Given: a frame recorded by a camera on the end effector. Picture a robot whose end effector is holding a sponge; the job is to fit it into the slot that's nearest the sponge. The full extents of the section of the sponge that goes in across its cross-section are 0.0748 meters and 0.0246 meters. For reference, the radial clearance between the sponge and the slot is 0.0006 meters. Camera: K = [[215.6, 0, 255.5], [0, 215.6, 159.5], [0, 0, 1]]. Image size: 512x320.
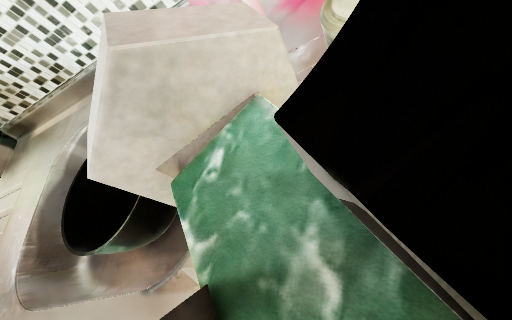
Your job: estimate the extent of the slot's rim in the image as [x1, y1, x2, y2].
[154, 90, 273, 183]
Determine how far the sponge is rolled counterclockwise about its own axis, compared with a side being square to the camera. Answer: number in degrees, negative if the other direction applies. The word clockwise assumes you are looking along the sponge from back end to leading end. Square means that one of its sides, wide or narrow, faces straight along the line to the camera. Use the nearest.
+17
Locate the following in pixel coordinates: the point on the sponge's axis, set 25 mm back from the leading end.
(241, 173)
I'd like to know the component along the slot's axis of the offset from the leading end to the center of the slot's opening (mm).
6.0
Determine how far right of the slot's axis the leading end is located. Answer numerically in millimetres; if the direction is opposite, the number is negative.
+2.4
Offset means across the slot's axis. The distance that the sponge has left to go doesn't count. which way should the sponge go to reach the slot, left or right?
left
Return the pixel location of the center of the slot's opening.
(216, 141)
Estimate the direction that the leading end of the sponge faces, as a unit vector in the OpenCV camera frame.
[-0.46, -0.60, 0.66]
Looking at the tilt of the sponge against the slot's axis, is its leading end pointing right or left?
Left
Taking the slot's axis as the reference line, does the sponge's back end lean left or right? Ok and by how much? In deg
3° right
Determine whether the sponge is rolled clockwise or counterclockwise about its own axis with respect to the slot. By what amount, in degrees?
6° counterclockwise
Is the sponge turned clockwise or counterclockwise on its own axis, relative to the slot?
Counterclockwise
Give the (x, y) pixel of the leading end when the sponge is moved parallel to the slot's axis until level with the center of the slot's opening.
(221, 141)
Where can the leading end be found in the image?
(224, 147)
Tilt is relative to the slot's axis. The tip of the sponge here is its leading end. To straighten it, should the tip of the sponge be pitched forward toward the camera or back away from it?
The tip should be pitched forward toward the camera.
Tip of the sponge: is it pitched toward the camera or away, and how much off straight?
Away, 7°
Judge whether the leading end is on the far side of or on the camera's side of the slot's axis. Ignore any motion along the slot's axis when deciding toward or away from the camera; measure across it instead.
Far side
